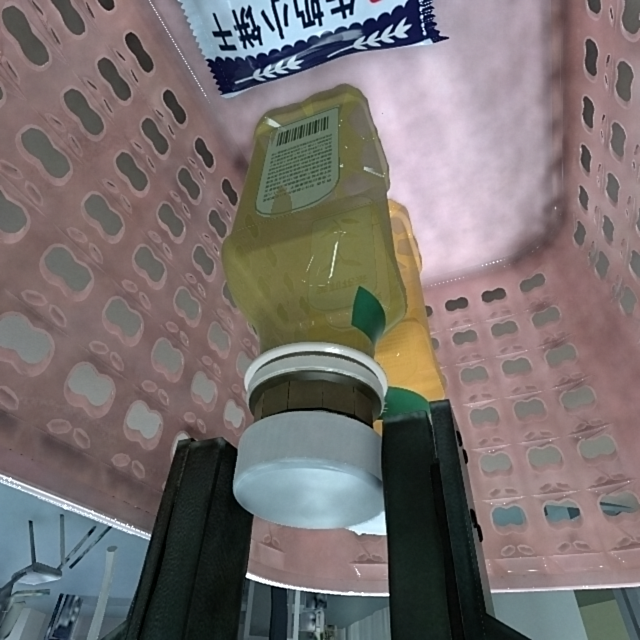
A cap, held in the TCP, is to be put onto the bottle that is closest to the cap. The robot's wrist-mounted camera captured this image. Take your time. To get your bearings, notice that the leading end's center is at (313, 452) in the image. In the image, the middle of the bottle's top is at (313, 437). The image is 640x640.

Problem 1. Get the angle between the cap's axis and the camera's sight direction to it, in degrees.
62 degrees
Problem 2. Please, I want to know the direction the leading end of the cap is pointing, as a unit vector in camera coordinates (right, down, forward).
[0.05, -0.70, 0.71]
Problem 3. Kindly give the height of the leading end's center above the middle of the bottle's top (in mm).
4.9 mm
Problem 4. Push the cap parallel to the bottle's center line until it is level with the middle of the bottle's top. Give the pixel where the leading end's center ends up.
(314, 434)
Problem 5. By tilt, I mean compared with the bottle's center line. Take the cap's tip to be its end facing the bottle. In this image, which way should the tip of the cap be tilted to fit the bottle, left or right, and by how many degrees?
Left, 2 degrees
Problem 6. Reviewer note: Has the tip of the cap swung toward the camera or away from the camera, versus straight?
The tip has swung 5° away from the camera.
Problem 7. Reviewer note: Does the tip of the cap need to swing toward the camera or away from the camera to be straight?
The tip needs to swing 5° toward the camera.
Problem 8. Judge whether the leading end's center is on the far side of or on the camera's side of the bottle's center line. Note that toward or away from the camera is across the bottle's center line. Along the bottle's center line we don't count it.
camera's side
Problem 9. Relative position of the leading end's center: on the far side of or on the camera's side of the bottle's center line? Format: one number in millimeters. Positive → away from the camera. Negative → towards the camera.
-1.7
